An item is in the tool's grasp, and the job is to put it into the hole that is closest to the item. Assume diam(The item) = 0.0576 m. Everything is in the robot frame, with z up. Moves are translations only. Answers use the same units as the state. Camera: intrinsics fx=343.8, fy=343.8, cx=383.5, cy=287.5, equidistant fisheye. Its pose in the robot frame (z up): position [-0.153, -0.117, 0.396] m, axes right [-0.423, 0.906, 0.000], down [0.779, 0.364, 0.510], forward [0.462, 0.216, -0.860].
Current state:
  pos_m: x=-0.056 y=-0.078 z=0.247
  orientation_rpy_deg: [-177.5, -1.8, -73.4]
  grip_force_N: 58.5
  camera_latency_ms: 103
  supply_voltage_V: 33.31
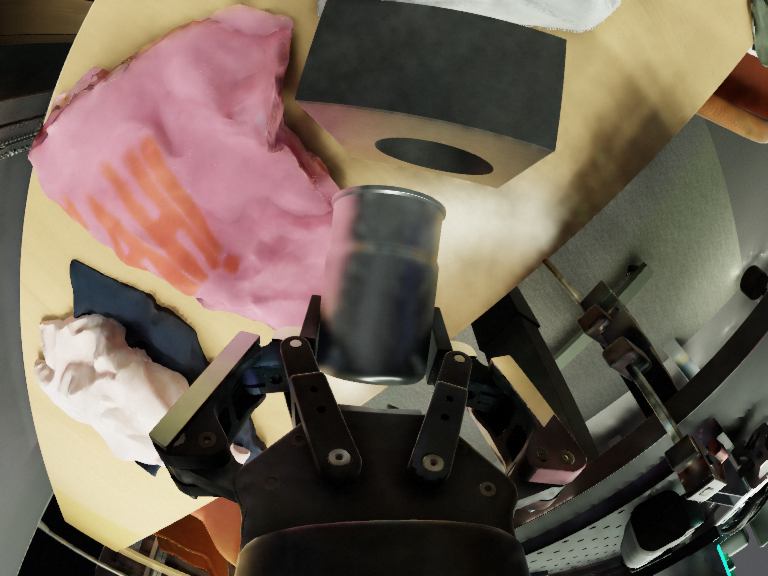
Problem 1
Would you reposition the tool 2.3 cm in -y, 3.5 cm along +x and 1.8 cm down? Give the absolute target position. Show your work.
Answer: Now at x=-0.056 y=-0.078 z=0.247
Move by x=0.035 y=-0.023 z=-0.018
x: -0.056 + 0.035 = -0.021
y: -0.078 - 0.023 = -0.101
z: 0.247 - 0.018 = 0.229
Final answer: x=-0.021 y=-0.101 z=0.229
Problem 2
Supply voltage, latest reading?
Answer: 33.31 V
